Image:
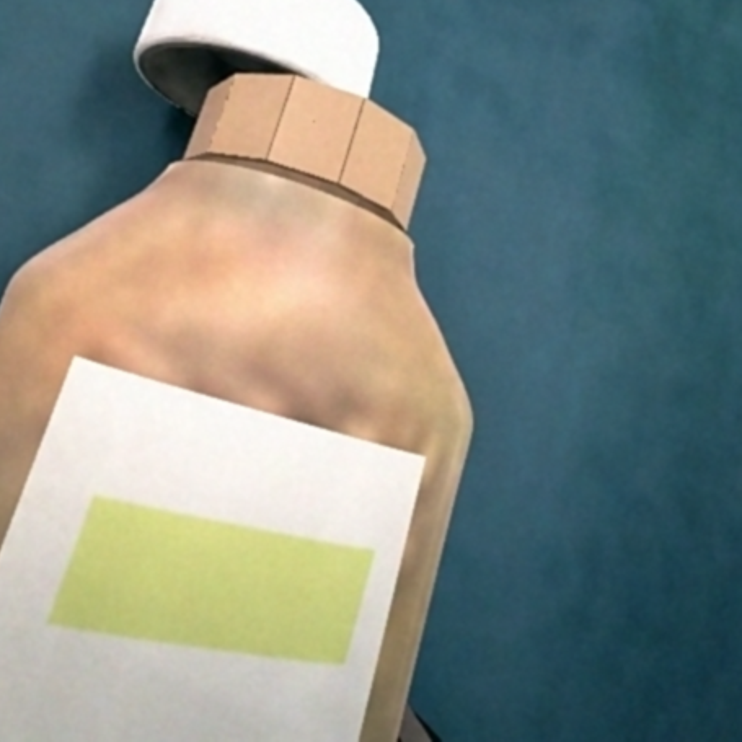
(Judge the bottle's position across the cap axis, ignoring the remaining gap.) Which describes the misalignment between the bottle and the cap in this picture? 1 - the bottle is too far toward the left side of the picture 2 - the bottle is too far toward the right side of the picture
2

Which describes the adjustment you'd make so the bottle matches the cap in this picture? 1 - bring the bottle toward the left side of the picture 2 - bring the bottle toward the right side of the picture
1

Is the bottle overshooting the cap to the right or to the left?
right

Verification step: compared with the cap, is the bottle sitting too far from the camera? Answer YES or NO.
NO

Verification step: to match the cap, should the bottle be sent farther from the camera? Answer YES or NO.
YES

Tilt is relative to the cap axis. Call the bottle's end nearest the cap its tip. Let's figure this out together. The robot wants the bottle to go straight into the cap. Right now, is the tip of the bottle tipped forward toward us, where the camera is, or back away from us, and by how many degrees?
Back away from us, 3.5 degrees.

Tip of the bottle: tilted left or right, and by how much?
Right by 1.9°
